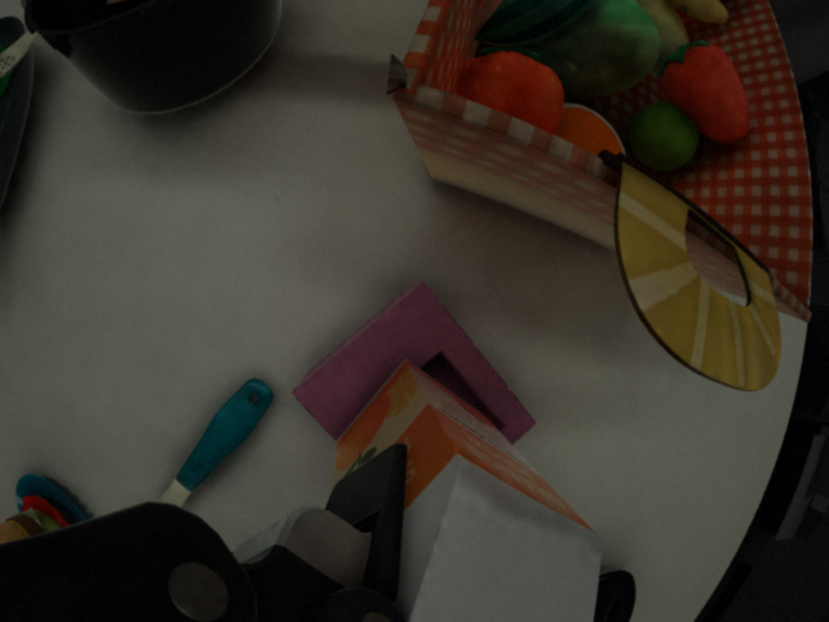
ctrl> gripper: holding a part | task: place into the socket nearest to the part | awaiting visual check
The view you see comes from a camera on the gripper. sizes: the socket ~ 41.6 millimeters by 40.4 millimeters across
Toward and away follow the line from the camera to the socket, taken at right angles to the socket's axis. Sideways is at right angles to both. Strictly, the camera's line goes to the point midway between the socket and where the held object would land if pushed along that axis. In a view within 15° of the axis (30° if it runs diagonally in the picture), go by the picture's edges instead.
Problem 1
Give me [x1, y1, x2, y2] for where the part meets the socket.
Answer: [160, 192, 590, 622]
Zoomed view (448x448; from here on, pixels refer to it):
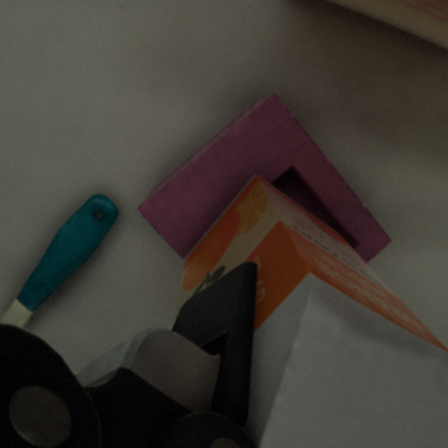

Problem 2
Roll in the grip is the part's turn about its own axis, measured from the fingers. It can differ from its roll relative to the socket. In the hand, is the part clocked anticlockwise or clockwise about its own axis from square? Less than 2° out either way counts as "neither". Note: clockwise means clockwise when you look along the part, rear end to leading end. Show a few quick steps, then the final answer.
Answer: Across its leading end, its midline runs from (228, 287) to (298, 203)
Square in the fingers, that would run from (222, 283) to (304, 208)
So it's rolled about 8° anticlockwise
Answer: anticlockwise

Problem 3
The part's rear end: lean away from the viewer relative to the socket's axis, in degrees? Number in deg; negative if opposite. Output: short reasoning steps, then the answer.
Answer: If it were straight, the part would be seen about 22° from end-on
It's seen about 24° from end-on
Its rear end leans 24 - 22 = 2° away from the viewer, so its leading end points toward the viewer
Answer: 2

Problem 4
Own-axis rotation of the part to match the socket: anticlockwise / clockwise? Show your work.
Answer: Across its leading end, its midline runs from (228, 287) to (298, 203)
Matched to the socket, that would run from (220, 281) to (306, 211)
So it's rolled about 12° anticlockwise
Answer: clockwise

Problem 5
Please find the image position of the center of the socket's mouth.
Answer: (283, 243)

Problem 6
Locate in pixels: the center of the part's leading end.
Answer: (262, 247)

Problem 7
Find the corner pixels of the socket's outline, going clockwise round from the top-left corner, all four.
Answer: (199, 240), (292, 162), (359, 243), (273, 314)

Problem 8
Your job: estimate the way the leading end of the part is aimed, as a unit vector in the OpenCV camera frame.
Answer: [-0.14, -0.07, 0.99]

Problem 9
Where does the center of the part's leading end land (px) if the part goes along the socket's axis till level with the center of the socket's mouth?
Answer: (262, 246)

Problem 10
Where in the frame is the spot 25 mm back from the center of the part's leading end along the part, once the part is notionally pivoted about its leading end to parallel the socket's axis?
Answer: (273, 278)
